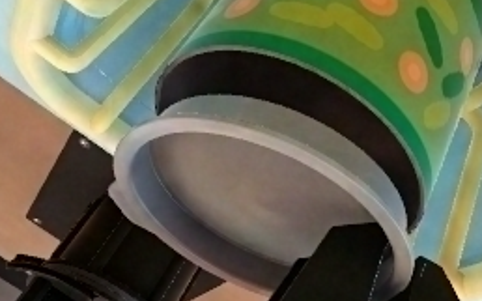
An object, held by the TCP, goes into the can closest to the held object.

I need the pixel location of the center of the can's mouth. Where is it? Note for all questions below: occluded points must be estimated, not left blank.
[283, 162]
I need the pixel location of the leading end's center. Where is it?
[275, 191]
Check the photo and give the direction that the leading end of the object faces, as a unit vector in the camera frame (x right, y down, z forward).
[0.33, -0.76, 0.56]
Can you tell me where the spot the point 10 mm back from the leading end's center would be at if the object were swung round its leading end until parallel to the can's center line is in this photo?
[254, 227]
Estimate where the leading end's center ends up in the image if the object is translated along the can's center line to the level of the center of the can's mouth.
[285, 174]
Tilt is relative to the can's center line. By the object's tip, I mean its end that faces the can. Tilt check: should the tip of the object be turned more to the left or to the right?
right
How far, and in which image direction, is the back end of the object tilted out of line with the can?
4° to the right
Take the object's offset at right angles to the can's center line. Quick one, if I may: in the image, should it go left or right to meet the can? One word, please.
left
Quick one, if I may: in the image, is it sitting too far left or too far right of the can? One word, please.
right
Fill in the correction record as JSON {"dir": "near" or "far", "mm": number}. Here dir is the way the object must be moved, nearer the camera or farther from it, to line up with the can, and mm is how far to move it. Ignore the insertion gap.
{"dir": "near", "mm": 3.8}
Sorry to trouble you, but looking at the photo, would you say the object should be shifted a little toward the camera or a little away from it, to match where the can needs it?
toward
